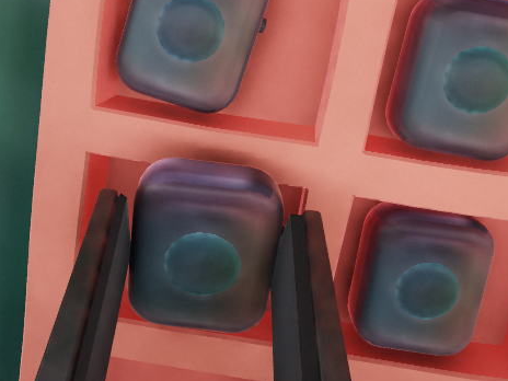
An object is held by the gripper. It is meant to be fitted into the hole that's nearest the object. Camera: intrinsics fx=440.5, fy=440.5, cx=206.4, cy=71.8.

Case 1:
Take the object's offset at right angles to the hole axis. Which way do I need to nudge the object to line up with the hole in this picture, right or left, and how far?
Left, 4.9 mm
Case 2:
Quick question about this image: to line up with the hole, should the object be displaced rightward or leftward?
It should be displaced leftward.
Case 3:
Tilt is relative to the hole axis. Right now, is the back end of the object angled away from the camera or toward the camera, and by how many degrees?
Away from the camera, 7.8 degrees
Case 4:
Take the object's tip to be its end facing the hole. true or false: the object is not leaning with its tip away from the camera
true
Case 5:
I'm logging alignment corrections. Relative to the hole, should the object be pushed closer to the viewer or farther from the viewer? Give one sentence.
It should be pushed farther from the viewer.
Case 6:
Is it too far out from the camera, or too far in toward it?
Too far in toward the camera, 13.1 mm.
